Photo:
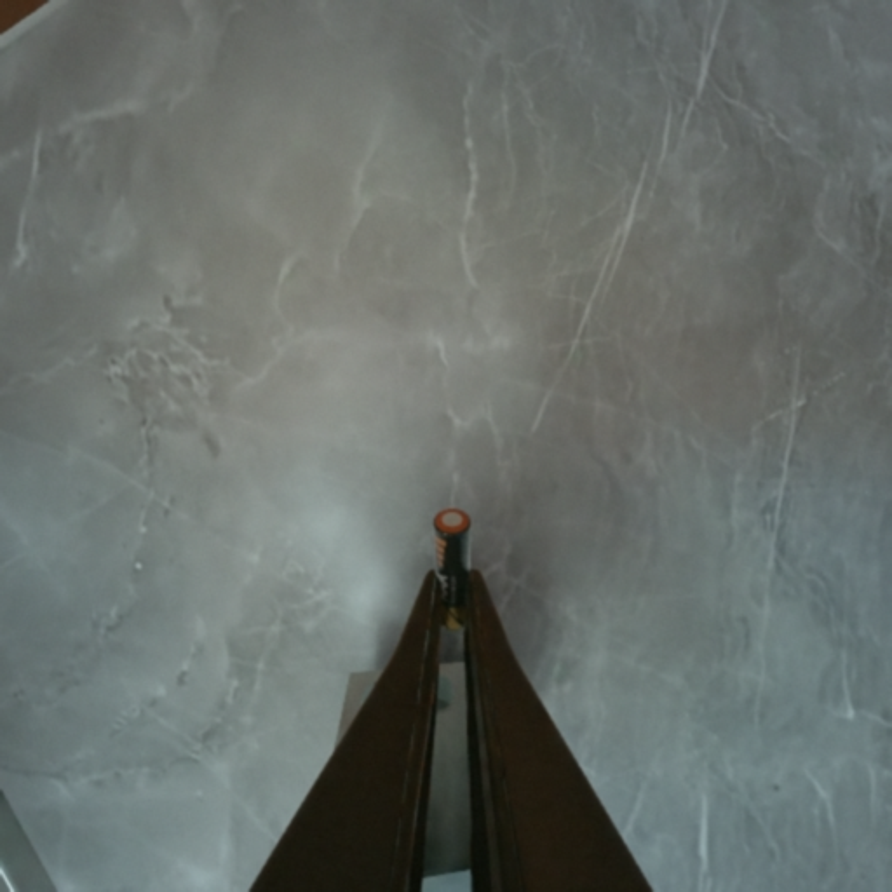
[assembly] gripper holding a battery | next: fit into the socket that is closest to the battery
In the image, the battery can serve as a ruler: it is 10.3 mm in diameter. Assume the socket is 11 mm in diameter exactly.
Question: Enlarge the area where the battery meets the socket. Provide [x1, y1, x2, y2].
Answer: [350, 440, 670, 760]
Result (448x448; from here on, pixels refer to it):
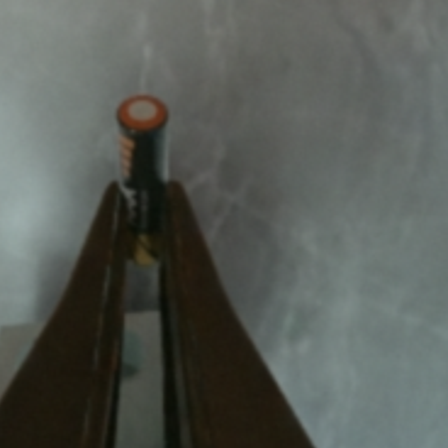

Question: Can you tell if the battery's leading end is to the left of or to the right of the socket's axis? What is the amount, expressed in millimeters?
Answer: right, 4.4 mm

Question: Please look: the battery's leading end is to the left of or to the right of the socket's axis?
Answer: right

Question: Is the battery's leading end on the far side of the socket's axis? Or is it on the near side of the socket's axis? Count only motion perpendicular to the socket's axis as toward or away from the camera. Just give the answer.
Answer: far side

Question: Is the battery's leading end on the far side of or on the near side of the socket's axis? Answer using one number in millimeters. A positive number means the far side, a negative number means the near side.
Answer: 5.4

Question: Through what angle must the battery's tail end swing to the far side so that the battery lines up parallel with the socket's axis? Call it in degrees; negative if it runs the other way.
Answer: 11

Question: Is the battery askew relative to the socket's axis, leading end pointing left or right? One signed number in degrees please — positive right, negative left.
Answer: 1

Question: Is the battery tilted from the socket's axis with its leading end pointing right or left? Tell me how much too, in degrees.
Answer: right, 1°
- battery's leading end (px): (143, 249)
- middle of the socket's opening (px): (123, 352)
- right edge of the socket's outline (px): (145, 353)
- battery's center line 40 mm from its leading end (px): (142, 127)

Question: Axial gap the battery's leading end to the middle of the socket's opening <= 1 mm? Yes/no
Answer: no
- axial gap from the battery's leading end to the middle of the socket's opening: 27.0 mm
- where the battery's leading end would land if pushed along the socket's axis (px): (140, 329)
